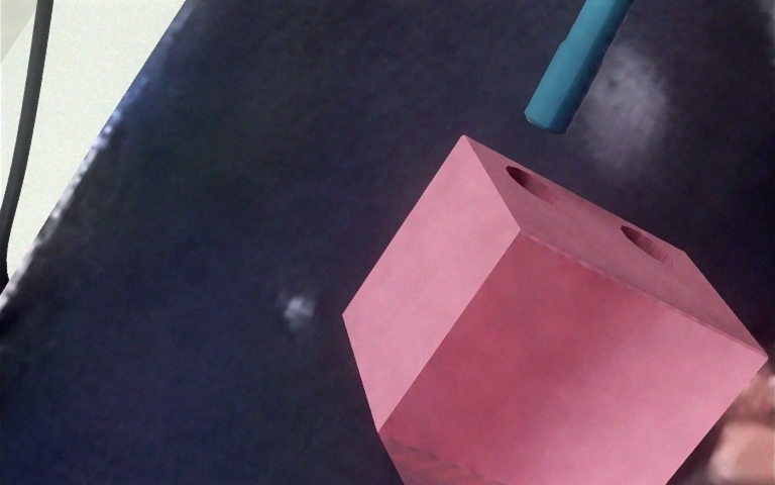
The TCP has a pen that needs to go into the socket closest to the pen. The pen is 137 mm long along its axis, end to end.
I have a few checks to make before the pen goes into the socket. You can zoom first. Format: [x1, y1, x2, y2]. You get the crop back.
[420, 0, 730, 310]
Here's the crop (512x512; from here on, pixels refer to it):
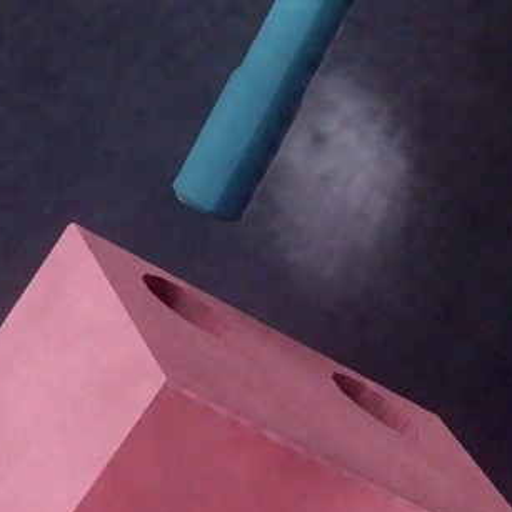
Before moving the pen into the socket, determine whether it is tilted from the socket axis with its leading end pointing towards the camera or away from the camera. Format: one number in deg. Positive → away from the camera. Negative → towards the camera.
-7.3
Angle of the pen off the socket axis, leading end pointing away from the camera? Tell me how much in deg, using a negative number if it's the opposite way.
-7.3
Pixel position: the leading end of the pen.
[202, 211]
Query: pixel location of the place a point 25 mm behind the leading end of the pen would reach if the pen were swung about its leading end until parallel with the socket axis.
[304, 63]
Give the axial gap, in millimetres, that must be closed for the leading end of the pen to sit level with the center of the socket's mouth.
10.8 mm
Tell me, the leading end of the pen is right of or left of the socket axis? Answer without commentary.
Left
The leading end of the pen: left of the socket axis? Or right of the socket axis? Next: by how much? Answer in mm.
Left, 6.0 mm
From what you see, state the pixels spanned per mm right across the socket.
7.2
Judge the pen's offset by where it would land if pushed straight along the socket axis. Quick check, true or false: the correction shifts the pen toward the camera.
True
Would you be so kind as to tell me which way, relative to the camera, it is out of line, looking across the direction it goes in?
Away from the camera
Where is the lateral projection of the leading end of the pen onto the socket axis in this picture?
[232, 243]
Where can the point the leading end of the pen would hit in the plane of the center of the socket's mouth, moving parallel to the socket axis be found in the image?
[160, 272]
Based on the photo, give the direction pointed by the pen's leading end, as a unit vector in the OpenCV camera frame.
[-0.45, 0.87, 0.19]
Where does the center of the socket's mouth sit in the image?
[188, 306]
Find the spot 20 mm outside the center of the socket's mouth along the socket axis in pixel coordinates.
[270, 189]
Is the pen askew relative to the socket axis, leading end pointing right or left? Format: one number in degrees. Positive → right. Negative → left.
+6.6
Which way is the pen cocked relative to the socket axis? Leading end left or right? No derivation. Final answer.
Right
